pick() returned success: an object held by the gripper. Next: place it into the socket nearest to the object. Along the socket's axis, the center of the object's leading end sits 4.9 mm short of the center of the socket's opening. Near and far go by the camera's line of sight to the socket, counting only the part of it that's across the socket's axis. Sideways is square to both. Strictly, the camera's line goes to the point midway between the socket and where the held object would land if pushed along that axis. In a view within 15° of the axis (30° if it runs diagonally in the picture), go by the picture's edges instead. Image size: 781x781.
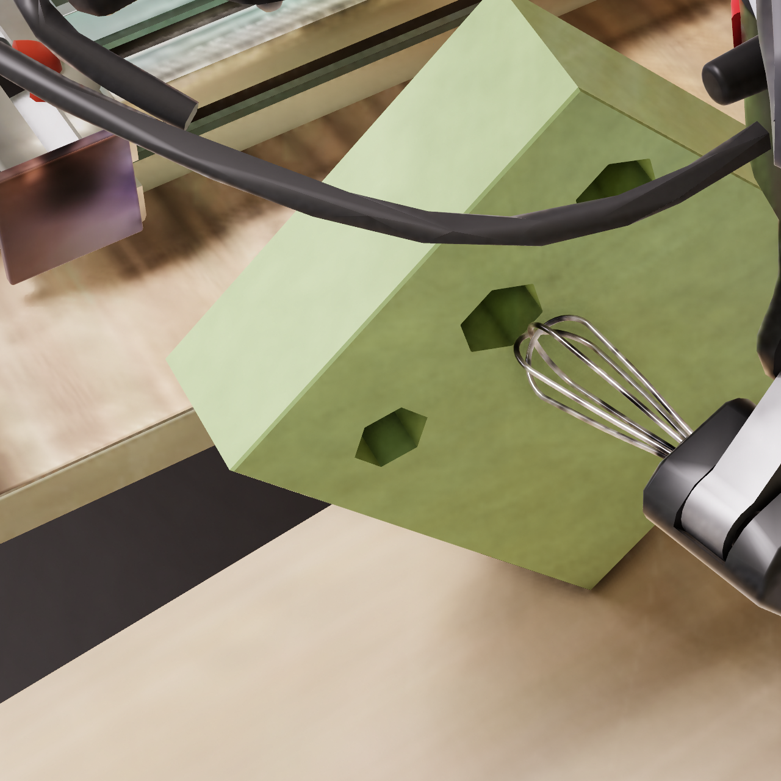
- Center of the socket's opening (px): (502, 318)
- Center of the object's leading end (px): (527, 332)
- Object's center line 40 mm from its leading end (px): (660, 431)
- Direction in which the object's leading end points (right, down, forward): [-0.62, -0.50, 0.60]
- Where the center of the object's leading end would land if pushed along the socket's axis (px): (516, 316)
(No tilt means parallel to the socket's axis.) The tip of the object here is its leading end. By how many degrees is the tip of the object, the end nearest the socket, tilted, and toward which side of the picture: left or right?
14.8° to the left
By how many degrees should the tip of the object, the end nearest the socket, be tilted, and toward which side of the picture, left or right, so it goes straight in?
14.8° to the right
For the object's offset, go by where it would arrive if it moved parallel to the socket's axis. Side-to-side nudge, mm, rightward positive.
-2.6 mm
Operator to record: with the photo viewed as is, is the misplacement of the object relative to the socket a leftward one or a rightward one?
Rightward
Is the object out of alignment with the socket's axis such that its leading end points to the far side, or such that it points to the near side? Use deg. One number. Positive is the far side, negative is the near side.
1.0
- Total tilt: 14.8 degrees
